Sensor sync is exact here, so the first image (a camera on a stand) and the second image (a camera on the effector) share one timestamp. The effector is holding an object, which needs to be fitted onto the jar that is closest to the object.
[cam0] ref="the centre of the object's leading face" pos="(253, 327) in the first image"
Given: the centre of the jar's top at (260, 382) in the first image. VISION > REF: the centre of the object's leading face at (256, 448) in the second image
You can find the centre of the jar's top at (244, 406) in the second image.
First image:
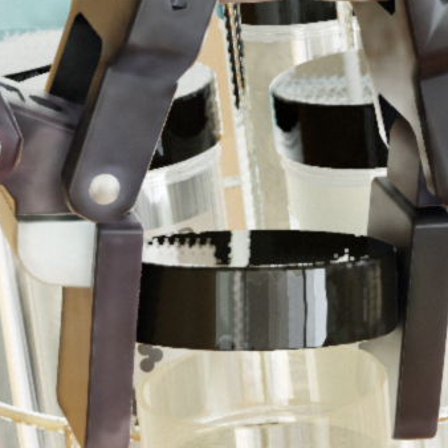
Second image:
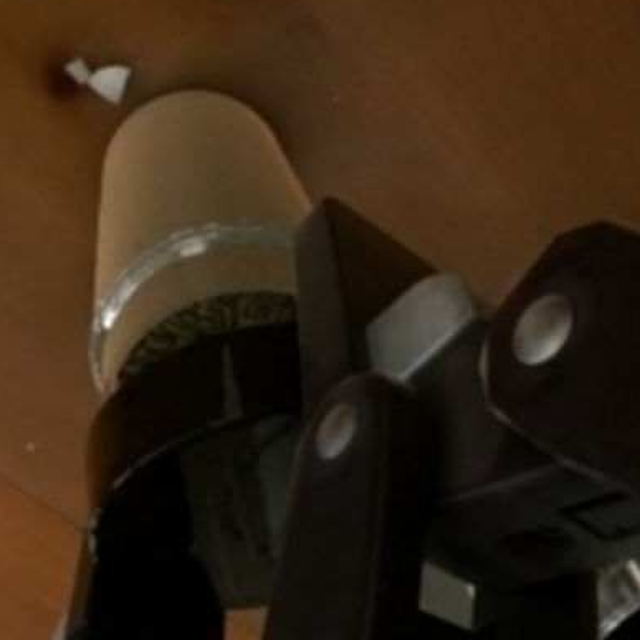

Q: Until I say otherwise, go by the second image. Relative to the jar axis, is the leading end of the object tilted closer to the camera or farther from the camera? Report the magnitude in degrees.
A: 11° closer

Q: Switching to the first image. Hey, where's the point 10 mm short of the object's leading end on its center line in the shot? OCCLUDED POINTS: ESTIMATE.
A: (252, 263)

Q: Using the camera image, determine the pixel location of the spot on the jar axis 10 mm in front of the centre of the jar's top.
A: (255, 322)

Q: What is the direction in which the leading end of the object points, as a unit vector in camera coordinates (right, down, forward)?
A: [0.02, 0.99, 0.12]

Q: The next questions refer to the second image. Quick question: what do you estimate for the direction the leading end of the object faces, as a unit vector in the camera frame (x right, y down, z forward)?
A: [-0.15, -0.69, 0.70]

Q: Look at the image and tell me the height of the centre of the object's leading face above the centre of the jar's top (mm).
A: 9

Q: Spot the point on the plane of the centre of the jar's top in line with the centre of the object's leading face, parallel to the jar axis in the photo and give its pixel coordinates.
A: (246, 405)

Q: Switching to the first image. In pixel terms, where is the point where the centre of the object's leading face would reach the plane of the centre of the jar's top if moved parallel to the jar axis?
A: (258, 382)
